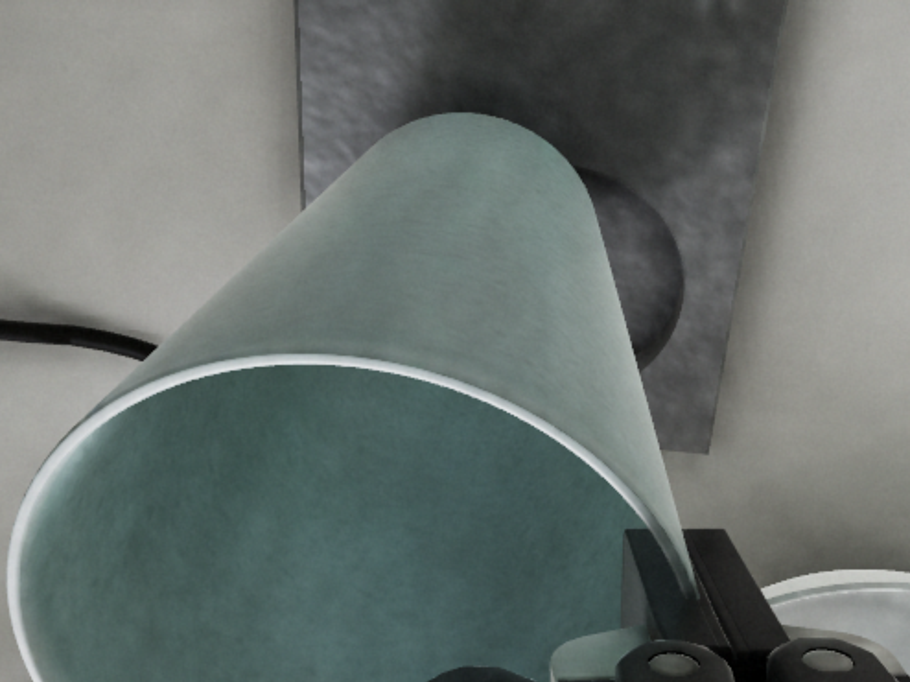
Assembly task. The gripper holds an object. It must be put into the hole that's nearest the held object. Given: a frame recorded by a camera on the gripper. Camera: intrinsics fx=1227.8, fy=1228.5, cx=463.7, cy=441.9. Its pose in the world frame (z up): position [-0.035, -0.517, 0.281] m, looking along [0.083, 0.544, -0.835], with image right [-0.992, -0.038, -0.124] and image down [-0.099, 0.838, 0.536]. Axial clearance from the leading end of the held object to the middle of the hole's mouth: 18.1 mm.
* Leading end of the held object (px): (467, 238)
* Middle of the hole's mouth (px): (553, 288)
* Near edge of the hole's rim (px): (583, 167)
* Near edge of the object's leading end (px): (491, 113)
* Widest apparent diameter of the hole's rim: 258 px
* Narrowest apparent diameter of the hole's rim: 233 px
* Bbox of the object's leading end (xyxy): [339, 111, 597, 352]
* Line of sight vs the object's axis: 25°
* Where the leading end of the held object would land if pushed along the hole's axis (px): (476, 206)

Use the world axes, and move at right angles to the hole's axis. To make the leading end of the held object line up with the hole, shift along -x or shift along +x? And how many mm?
-x, 19 mm

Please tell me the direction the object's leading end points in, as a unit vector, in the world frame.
[0.01, -0.01, -1.00]

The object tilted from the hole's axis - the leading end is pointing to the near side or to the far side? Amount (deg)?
Near side, 1°

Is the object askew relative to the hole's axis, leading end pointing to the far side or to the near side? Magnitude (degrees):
Near side, 1°

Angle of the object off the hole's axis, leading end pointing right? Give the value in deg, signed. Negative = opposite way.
-1

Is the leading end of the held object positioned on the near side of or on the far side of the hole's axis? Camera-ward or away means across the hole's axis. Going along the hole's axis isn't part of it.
Near side

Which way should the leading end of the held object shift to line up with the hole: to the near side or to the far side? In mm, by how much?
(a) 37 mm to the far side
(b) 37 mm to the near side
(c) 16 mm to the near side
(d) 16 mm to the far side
d
